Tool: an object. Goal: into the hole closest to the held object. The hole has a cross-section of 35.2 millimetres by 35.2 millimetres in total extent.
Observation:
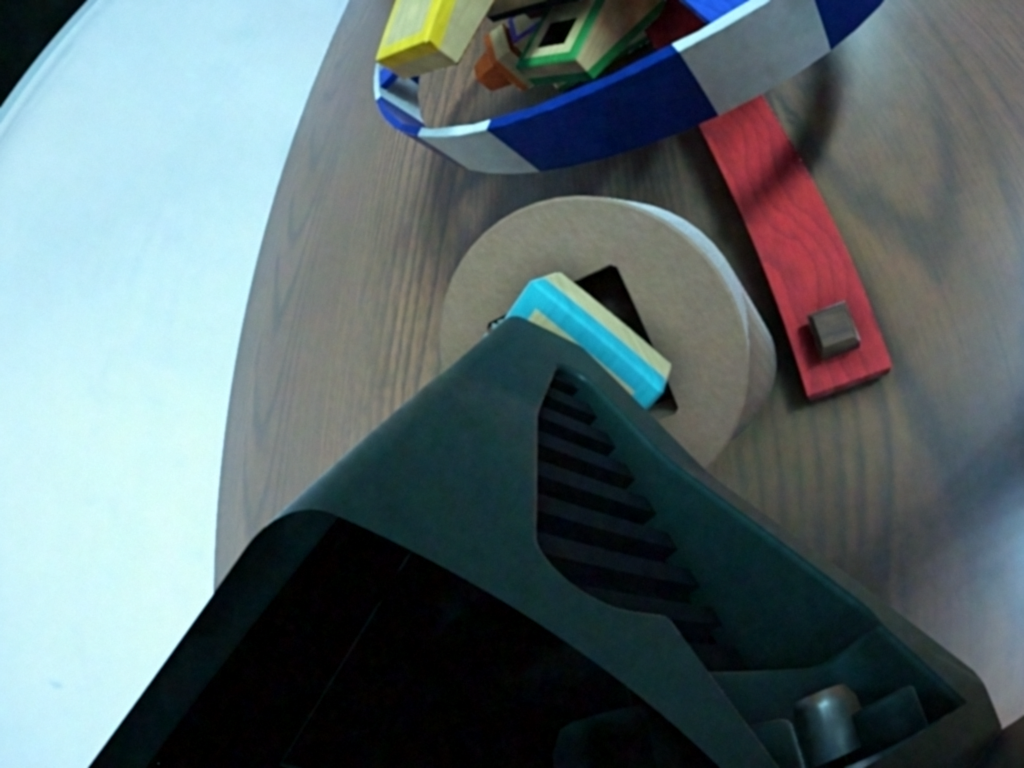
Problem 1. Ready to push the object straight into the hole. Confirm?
Not yet. Roll the object 27° clockwise, as seen from its tail end. Then guide it straight in.
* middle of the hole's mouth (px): (578, 366)
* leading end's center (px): (573, 370)
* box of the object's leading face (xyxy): [483, 268, 675, 462]
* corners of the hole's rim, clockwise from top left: (484, 324), (614, 262), (680, 412), (546, 454)
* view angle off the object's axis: 24°
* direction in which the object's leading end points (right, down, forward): [0.40, -0.31, 0.86]
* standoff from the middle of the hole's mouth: 3.6 mm
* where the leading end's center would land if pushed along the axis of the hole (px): (578, 365)
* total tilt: 2°
